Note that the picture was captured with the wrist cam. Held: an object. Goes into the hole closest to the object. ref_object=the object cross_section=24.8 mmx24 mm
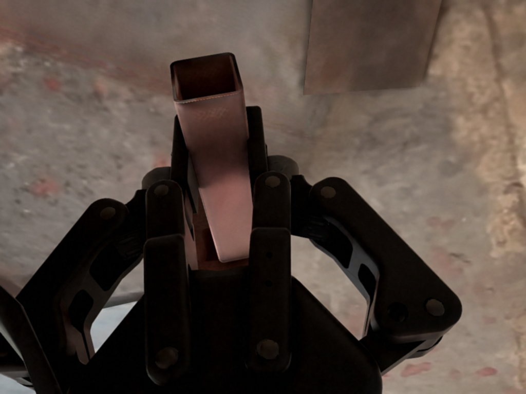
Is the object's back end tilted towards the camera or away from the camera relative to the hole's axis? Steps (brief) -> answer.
If it were straight, the object would be seen about 49° from end-on
It's seen about 33° from end-on
Its back end leans 49 - 33 = 16° towards the camera, so its leading end points away from the camera
Answer: towards
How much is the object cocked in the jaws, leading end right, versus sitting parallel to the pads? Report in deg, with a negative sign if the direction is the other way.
1
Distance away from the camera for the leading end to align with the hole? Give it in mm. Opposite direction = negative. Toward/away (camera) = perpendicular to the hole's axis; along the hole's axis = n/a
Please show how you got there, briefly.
Leading end at (238, 239), hole at (222, 242)
Gap along the axis ≈ 4.8 mm
Pushed straight in, it lands at (239, 246)
Its miss has a component of 7.1 px towards the camera
Scale that way ≈ 1.18 px/mm
Offset = 7.1 / 1.18 = 6.0 mm
Answer: 6.0
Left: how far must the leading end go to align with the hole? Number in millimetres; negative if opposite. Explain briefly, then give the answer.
Leading end at (238, 239), hole at (222, 242)
Gap along the axis ≈ 4.8 mm
Pushed straight in, it lands at (239, 246)
Its miss has a component of 15.7 px right
Scale that way ≈ 1.79 px/mm
Offset = 15.7 / 1.79 = 8.8 mm
Answer: 8.8
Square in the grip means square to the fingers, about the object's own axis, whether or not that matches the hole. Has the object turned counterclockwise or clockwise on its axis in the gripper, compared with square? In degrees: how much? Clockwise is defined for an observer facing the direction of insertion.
counterclockwise, 7°
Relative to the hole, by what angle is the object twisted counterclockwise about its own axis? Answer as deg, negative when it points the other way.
10
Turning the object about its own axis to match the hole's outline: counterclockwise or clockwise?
clockwise
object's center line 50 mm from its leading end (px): (226, 181)
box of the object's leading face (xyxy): [213, 217, 263, 263]
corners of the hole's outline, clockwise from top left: (201, 228), (246, 225), (245, 258), (196, 261)
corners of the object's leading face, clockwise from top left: (213, 225), (255, 217), (263, 254), (219, 263)
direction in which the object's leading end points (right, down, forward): [0.06, 0.61, 0.79]
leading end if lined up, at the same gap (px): (221, 236)
